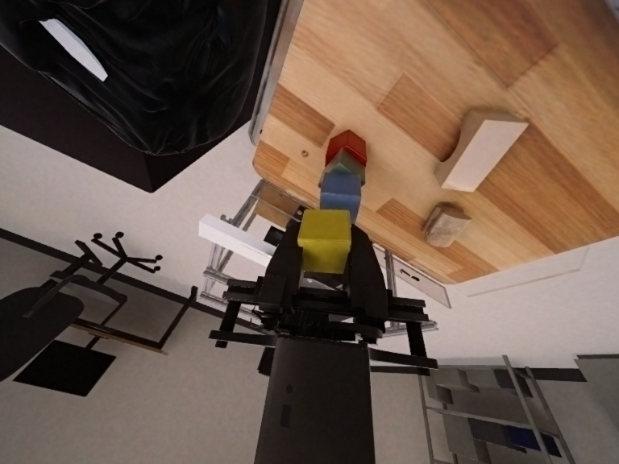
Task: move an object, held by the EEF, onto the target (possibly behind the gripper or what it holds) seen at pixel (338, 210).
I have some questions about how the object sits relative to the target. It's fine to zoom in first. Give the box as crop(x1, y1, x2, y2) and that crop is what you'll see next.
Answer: crop(290, 150, 410, 270)
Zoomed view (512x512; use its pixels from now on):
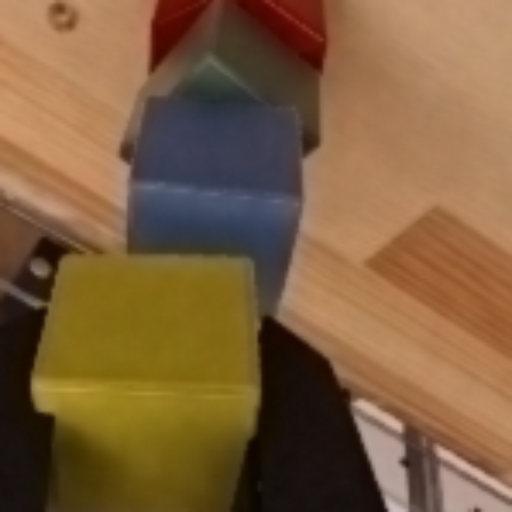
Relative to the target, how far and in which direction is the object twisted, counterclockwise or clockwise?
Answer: It's twisted 4° counterclockwise.
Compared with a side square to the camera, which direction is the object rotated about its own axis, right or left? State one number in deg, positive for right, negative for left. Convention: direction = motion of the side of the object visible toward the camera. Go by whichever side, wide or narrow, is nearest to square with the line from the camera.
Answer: -6
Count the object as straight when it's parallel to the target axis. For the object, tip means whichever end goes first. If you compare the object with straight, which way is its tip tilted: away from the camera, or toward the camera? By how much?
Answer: Away from the camera, 5 degrees
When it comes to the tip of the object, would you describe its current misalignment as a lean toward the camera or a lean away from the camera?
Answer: Away
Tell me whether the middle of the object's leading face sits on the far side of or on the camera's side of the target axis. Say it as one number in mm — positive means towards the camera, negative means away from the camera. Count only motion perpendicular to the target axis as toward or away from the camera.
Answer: -0.5
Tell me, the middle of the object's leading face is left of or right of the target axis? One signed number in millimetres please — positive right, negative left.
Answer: -6.0
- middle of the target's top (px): (206, 258)
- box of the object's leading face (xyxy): [61, 249, 254, 392]
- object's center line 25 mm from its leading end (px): (144, 441)
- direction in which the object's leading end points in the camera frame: [0.14, -0.67, 0.73]
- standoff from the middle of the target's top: 18.0 mm
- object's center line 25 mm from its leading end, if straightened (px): (131, 448)
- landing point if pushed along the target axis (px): (172, 254)
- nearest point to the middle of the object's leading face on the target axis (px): (194, 329)
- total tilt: 6 deg
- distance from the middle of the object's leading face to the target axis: 6.0 mm
